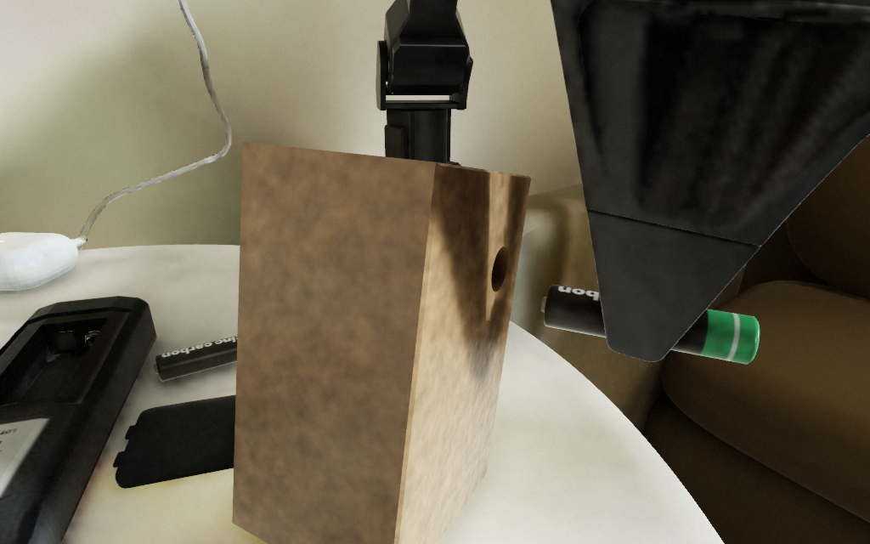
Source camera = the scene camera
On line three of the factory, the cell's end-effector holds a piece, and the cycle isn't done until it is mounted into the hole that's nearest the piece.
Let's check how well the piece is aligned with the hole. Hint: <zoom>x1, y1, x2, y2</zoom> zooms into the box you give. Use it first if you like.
<zoom>440, 210, 630, 400</zoom>
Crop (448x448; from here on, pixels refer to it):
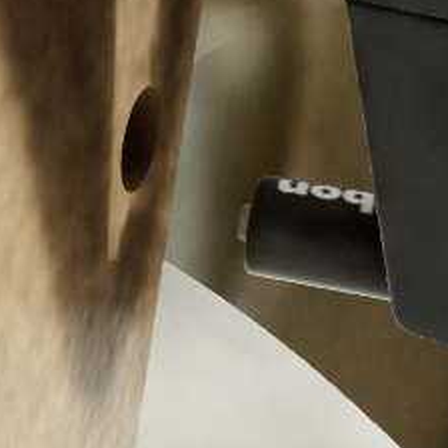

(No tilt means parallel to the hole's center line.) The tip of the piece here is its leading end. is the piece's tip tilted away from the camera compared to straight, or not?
no

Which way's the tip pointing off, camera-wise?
Toward the camera.

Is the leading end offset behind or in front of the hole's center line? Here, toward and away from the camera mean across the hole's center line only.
Behind

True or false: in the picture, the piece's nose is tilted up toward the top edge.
False
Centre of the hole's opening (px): [140, 139]
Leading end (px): [241, 221]
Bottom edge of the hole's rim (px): [129, 193]
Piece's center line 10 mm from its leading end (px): [342, 238]
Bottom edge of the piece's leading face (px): [233, 269]
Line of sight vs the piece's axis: 84.0°
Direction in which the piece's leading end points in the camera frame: [-0.93, -0.15, 0.33]
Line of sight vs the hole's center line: 72.7°
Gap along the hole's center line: 11 mm
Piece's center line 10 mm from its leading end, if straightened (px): [340, 243]
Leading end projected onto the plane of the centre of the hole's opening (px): [144, 199]
